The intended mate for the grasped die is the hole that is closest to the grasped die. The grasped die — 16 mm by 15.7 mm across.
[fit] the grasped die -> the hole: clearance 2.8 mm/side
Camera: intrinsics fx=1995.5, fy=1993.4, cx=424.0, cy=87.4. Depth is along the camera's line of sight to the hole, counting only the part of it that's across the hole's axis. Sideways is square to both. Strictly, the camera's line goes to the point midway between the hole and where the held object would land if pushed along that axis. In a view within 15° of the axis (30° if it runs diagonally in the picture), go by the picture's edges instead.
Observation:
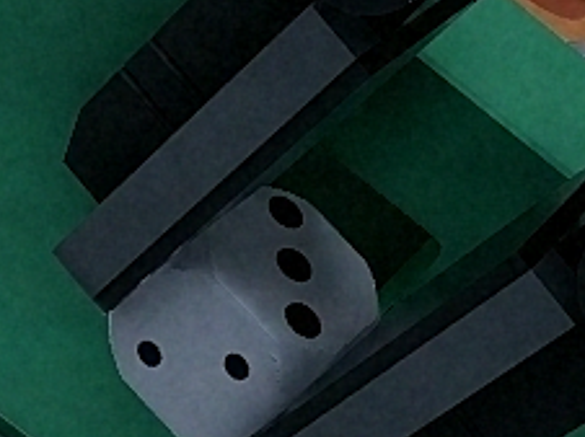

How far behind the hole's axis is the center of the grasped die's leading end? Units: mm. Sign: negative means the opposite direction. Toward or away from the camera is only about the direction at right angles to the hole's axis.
-4

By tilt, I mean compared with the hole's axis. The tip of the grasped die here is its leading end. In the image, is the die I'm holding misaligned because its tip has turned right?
Yes

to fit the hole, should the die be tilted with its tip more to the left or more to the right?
left

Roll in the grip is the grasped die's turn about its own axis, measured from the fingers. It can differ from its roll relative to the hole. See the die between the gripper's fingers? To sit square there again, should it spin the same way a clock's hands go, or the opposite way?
It should spin the same way as a clock's hands, by 6.8°.

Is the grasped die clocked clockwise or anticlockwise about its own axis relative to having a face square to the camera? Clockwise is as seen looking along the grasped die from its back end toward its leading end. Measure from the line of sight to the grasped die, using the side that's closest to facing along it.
anticlockwise

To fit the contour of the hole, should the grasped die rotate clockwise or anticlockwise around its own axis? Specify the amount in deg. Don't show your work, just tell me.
0.3° clockwise
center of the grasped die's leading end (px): (293, 280)
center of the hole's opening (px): (288, 247)
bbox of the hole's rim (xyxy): [135, 99, 448, 385]
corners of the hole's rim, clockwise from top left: (261, 99), (448, 247), (314, 385), (135, 246)
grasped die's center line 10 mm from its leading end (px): (232, 328)
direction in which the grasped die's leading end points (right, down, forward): [0.45, -0.32, 0.83]
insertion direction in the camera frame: [0.21, -0.42, 0.88]
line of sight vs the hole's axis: 34.2°
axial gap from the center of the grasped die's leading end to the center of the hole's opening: 9 mm
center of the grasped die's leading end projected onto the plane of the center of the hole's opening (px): (321, 227)
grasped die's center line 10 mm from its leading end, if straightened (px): (260, 342)
